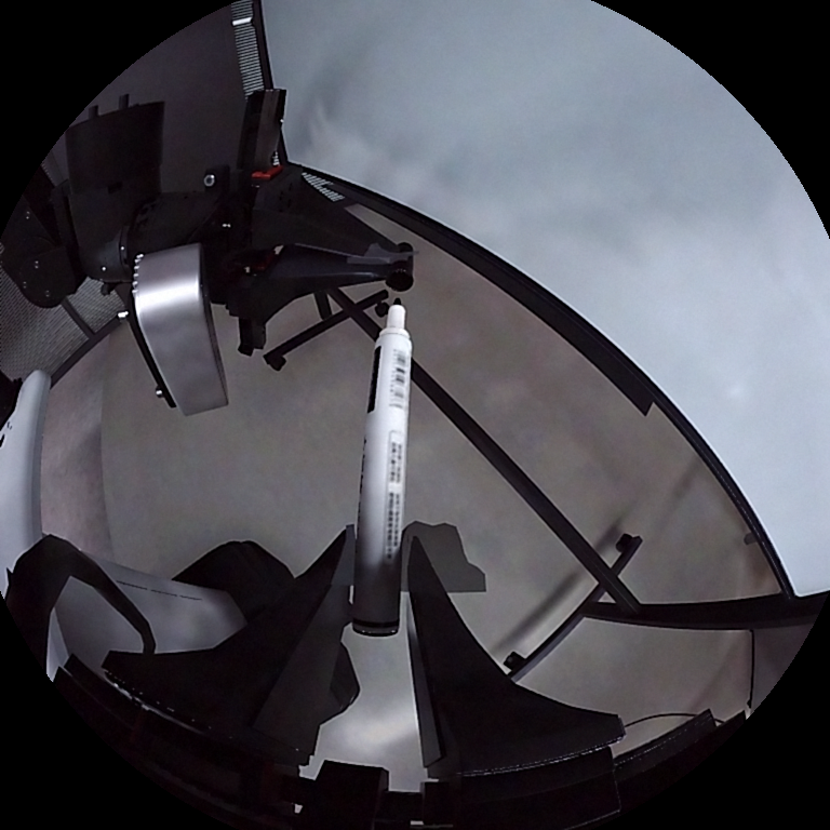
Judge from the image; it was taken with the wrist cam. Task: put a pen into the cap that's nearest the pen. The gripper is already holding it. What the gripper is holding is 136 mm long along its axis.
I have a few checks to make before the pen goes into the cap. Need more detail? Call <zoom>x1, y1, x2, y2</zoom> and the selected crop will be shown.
<zoom>330, 230, 450, 350</zoom>
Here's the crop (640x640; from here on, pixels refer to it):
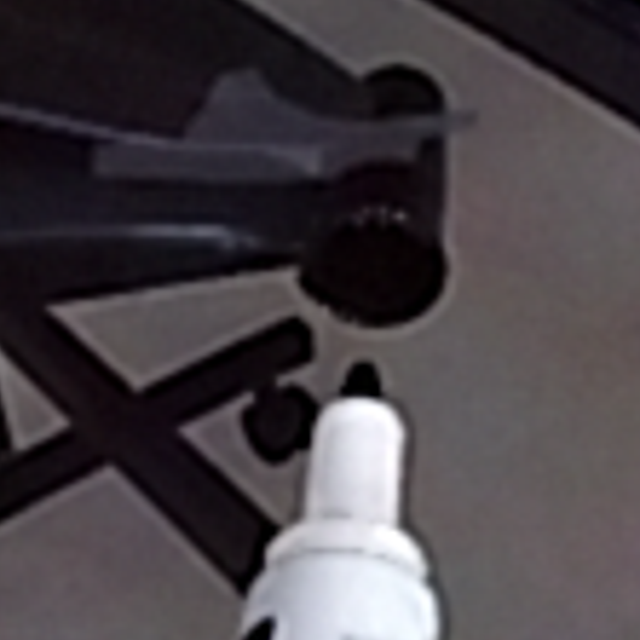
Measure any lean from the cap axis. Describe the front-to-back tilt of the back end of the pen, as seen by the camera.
Leaning away from the camera
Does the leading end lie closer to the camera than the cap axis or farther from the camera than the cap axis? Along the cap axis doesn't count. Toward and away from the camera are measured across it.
Closer
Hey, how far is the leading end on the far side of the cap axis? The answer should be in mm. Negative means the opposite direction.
-3
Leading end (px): (364, 363)
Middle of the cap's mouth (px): (374, 271)
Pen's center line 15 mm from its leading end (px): (351, 492)
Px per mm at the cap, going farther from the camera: 8.4
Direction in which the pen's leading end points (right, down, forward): [0.04, -0.92, 0.39]
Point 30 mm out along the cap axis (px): (350, 459)
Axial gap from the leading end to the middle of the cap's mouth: 20 mm
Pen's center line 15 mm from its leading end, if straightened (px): (351, 470)
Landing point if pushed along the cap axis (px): (379, 244)
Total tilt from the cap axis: 9.8°
